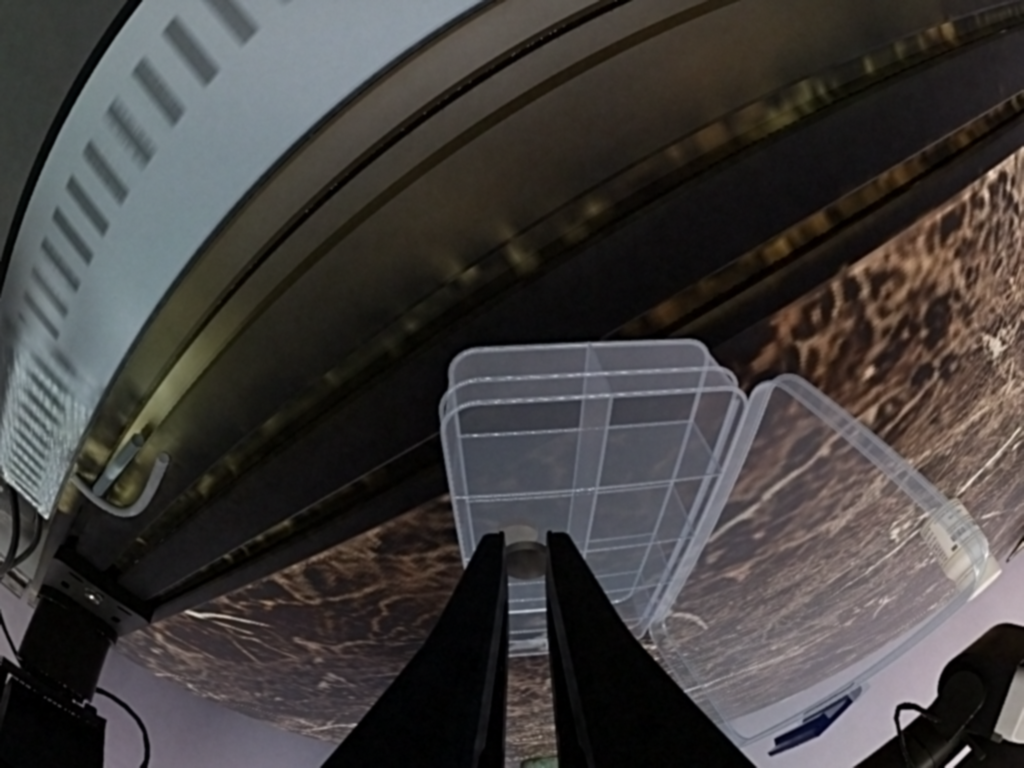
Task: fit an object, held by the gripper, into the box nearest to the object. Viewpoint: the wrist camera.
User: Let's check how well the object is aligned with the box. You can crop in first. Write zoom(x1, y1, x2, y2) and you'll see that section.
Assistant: zoom(360, 460, 630, 730)
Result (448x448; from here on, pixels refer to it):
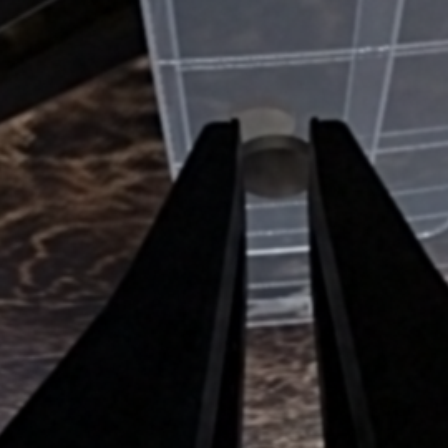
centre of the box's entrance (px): (274, 113)
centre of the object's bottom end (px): (275, 153)
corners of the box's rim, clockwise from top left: (157, 64), (389, 49), (371, 151), (175, 164)
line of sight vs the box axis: 54 degrees
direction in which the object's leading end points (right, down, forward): [0.01, -0.51, 0.86]
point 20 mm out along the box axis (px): (287, 239)

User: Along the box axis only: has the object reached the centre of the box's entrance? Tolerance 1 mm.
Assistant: no
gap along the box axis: 4 mm
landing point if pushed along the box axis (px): (273, 130)

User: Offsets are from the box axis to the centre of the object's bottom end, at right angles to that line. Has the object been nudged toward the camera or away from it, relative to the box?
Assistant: Away from it

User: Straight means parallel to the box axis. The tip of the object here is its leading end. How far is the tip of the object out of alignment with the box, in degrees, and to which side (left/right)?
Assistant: 4 degrees, right

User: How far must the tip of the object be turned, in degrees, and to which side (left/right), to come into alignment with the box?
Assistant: 4 degrees, left

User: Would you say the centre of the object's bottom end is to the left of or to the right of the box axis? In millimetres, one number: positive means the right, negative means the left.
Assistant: 0

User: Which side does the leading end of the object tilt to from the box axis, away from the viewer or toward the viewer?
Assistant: away

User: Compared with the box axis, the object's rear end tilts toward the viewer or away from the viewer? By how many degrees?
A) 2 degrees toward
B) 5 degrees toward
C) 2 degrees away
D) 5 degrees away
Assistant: B
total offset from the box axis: 4 mm
